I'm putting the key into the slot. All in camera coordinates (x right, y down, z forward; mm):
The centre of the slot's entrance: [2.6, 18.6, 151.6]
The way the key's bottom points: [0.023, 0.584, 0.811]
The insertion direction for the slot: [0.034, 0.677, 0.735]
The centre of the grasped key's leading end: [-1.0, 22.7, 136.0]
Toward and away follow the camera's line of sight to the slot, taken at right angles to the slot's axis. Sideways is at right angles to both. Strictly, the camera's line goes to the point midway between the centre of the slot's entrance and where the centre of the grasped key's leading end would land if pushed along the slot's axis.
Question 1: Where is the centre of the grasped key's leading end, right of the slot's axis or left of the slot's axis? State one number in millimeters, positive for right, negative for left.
-3.8
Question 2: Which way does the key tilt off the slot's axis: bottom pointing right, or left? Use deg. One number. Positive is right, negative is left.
0
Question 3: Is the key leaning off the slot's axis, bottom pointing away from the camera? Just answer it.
yes
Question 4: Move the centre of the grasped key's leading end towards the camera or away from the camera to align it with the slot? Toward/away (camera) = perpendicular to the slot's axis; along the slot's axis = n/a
away
